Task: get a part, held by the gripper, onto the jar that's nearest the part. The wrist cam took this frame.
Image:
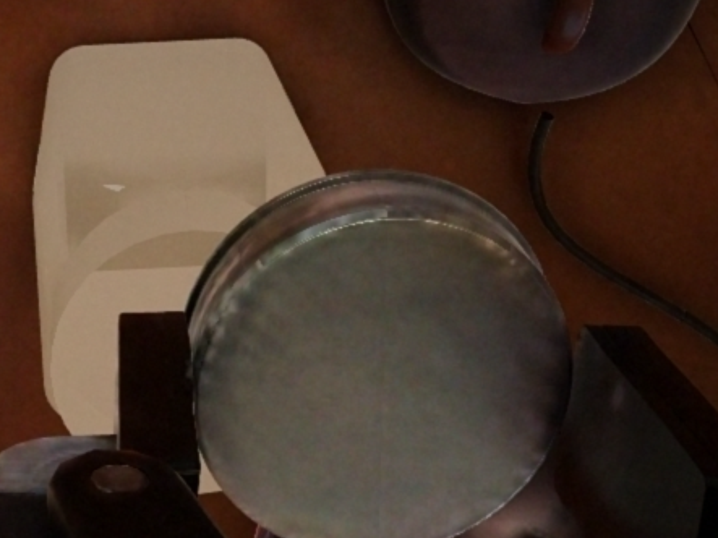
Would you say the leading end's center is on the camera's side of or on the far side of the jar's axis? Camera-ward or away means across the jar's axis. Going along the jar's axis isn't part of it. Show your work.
Leading end at (363, 348), jar at (193, 367)
Gap along the axis ≈ 18.6 mm
Pushed straight on, it lands at (338, 287)
Its miss has a component of 39.2 px towards the camera
Scale that way ≈ 7.02 px/mm
Offset = 39.2 / 7.02 = 5.6 mm
=> Camera's side

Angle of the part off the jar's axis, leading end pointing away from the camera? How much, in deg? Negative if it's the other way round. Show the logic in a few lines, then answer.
Leading end at (363, 348)
10 mm back along its center line: (379, 387)
If it were straight, that would be at (379, 387)
The difference has a component of 0.8 px away from the camera
At about 8.04 px/mm, that's 0.8 / 8.04 = 0.1 mm
Its back end leans asin(0.1 / 10) = 1° that way, so its leading end points towards the camera
=> -1

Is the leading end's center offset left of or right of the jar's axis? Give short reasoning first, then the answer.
Leading end at (363, 348), jar at (193, 367)
Gap along the axis ≈ 18.6 mm
Pushed straight on, it lands at (338, 287)
Its miss has a component of 160.9 px right
Scale that way ≈ 7.78 px/mm
Offset = 160.9 / 7.78 = 20.7 mm
=> Right

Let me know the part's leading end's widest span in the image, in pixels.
379 px

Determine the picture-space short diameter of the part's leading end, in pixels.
335 px

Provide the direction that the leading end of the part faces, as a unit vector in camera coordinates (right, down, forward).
[-0.02, -0.40, 0.92]

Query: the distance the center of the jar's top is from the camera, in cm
19.3 cm

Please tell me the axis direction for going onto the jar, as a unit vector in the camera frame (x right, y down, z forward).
[-0.02, -0.39, 0.92]

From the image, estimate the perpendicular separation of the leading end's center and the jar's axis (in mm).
21.4 mm
